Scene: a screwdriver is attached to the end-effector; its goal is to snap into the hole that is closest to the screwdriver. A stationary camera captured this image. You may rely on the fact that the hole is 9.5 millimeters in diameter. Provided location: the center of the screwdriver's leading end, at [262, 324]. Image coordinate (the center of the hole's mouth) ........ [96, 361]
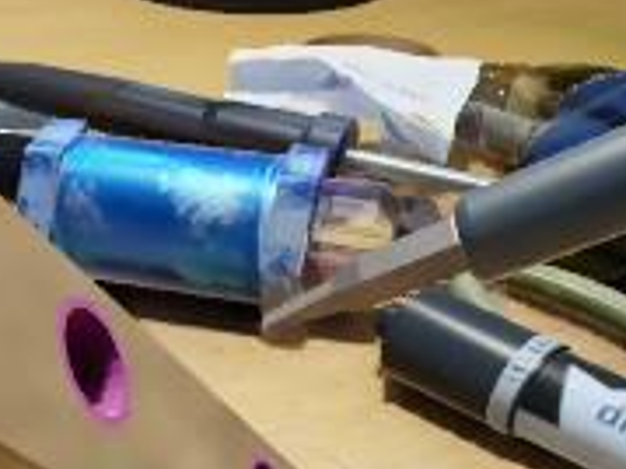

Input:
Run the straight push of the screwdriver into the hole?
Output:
Not yet. Tilt the screwdriver's rear end 2 degrees toward the bottom of the picture, pivoting on its leading end. Shift the screwdriver 2 mm toward the top of the picture and 10 mm nearer to the camera. Then push it straight in.
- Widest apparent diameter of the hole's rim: 115 px
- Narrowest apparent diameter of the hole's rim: 50 px
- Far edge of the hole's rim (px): [119, 354]
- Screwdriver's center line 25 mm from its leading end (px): [567, 202]
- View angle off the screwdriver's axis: 74 degrees
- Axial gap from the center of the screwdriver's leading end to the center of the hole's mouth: 12 mm
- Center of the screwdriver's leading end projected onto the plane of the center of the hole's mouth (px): [146, 364]
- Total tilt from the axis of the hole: 2 degrees
